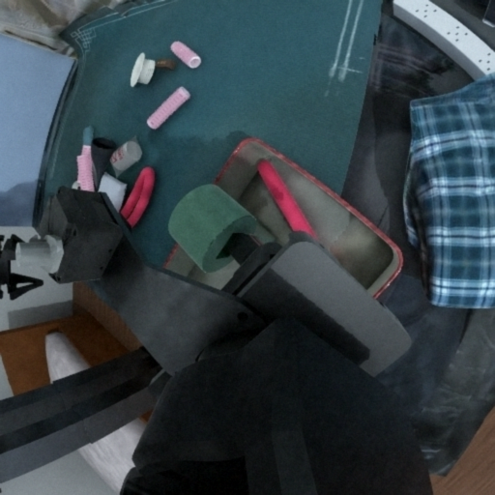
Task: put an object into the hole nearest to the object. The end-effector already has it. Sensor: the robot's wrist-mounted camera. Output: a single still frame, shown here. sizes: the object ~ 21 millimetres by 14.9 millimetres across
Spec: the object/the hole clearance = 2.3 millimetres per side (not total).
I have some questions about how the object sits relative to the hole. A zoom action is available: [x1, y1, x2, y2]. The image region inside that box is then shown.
[200, 190, 300, 290]
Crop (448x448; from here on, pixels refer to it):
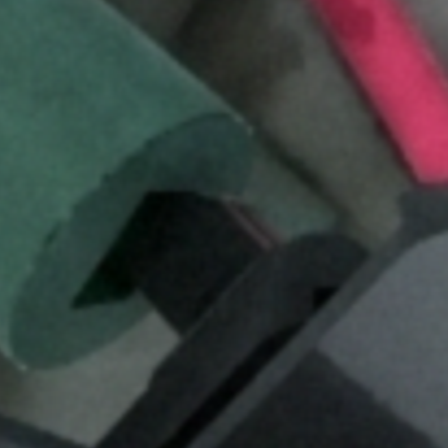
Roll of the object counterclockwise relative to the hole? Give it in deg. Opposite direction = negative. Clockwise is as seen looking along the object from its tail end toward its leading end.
-4
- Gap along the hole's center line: 1.0 mm
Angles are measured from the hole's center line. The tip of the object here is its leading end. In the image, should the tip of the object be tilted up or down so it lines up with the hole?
down
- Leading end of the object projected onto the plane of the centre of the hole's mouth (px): x=167, y=216
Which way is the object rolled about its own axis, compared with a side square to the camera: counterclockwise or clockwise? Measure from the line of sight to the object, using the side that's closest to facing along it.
Counterclockwise
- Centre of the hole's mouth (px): x=137, y=249
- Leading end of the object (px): x=171, y=220
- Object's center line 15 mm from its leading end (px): x=227, y=282
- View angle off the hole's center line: 68°
